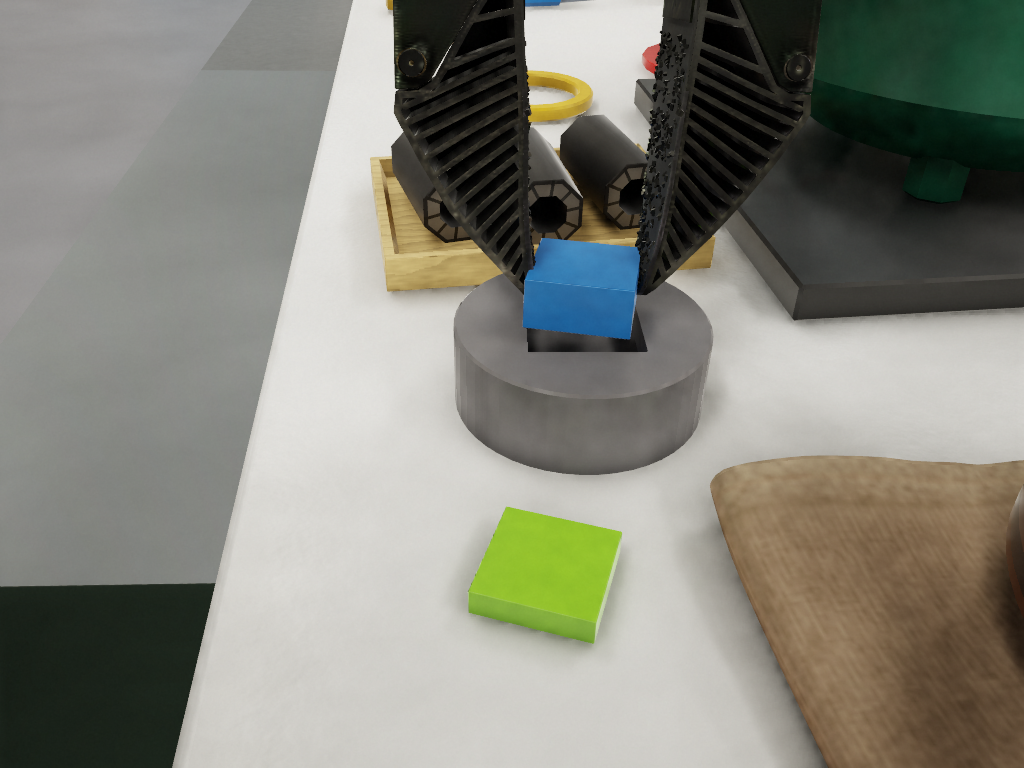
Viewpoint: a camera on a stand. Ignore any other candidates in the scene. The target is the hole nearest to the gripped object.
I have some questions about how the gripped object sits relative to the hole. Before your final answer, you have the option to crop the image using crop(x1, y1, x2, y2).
crop(420, 190, 690, 460)
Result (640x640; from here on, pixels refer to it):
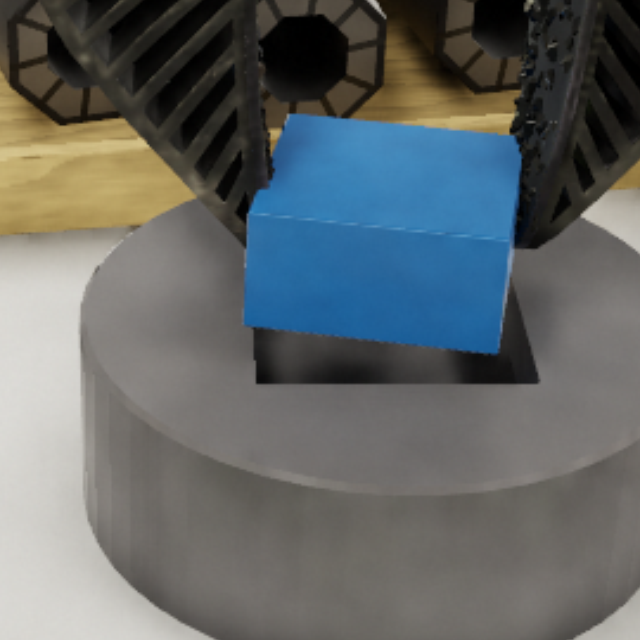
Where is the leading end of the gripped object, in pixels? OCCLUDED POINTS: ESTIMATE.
(384, 284)
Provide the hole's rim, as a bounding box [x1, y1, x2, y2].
[245, 243, 540, 384]
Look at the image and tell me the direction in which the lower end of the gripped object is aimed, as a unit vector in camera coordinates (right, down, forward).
[-0.03, 0.85, 0.53]
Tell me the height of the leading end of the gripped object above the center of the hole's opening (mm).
3.8 mm
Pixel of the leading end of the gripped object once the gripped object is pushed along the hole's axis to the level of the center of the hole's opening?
(381, 318)
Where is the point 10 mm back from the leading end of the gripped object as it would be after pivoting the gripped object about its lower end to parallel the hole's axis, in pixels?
(390, 194)
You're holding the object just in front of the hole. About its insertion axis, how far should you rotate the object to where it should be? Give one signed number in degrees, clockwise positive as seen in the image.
-12°
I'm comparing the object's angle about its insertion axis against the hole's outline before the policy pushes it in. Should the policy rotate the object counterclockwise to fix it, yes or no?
Yes.
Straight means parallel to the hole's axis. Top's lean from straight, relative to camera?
3° away from the camera.
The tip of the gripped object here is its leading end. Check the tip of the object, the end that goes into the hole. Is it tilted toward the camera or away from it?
Toward the camera
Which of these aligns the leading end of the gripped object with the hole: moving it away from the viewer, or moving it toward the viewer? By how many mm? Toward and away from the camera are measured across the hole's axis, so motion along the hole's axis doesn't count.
away, 1.5 mm
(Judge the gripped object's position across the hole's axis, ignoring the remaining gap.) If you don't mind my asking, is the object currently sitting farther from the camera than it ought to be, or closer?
closer
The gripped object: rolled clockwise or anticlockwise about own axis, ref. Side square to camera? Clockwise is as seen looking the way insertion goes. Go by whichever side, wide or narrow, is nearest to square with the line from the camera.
clockwise
